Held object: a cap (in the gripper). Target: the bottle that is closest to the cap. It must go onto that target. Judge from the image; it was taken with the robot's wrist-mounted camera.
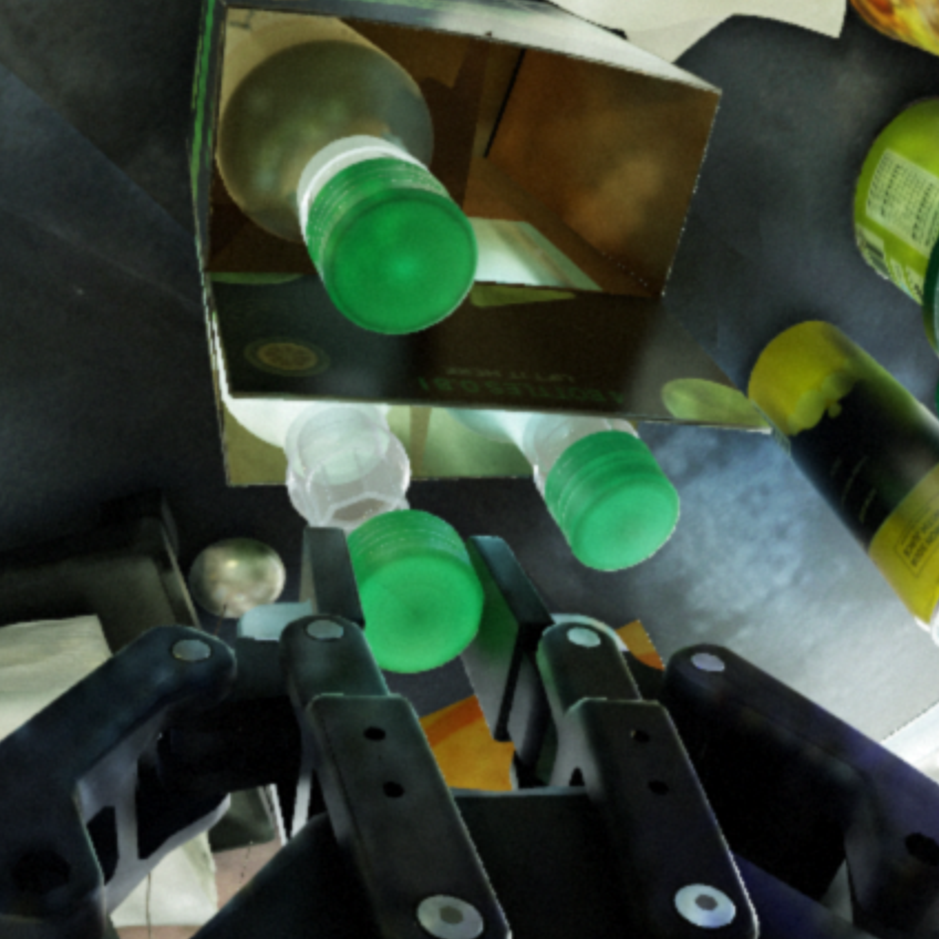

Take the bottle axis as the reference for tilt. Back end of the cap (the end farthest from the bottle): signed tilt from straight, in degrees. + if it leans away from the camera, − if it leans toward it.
-16°
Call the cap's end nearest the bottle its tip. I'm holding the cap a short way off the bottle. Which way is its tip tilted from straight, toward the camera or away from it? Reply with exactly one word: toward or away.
away
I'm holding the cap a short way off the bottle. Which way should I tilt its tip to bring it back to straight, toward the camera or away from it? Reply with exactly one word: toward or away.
toward
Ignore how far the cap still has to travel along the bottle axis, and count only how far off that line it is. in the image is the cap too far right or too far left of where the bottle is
too far right
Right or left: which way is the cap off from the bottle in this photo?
It's off to the right.
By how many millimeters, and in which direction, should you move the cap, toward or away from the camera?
5.4 mm toward the camera
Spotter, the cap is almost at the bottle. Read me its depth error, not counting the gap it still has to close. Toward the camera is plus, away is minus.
-5.4 mm
